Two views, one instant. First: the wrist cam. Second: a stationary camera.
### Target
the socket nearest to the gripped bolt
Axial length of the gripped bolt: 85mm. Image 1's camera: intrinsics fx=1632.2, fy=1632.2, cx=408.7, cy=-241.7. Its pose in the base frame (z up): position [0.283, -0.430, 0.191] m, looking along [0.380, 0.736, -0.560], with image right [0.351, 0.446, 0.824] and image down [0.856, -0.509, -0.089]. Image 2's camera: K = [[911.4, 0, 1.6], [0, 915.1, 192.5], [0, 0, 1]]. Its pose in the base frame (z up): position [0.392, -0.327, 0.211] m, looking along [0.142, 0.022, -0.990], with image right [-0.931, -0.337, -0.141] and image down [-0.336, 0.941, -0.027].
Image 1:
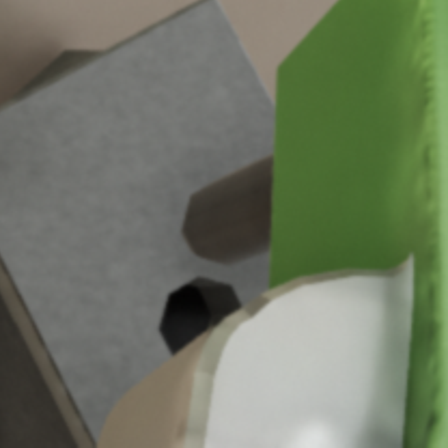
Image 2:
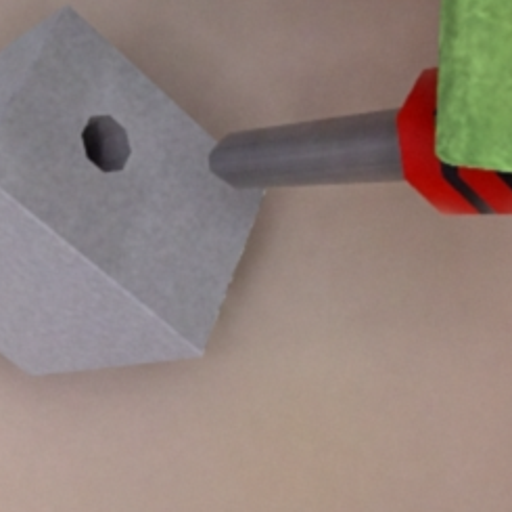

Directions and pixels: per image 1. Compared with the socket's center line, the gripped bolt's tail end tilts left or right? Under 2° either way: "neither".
right

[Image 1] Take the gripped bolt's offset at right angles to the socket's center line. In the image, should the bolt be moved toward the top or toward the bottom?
Bottom

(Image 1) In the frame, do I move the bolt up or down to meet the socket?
down

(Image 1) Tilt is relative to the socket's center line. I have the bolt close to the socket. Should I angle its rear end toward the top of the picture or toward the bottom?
Bottom
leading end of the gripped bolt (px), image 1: (203, 230)
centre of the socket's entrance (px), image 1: (203, 322)
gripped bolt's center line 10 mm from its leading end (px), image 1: (242, 213)
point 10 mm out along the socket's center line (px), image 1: (216, 323)
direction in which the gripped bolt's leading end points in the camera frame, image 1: [-0.48, 0.39, 0.79]
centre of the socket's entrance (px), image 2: (106, 143)
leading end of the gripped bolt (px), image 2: (221, 161)
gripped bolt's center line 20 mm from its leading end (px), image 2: (315, 152)
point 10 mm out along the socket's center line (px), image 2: (146, 125)
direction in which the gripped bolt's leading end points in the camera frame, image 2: [-0.36, 0.02, 0.93]
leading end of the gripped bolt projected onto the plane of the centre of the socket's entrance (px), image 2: (142, 189)
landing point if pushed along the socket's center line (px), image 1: (181, 236)

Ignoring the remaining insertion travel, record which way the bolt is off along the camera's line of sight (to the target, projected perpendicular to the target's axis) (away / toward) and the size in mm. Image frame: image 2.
Away, 3.5 mm

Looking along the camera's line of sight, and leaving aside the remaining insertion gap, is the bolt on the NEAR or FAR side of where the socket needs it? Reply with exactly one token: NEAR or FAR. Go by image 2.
FAR
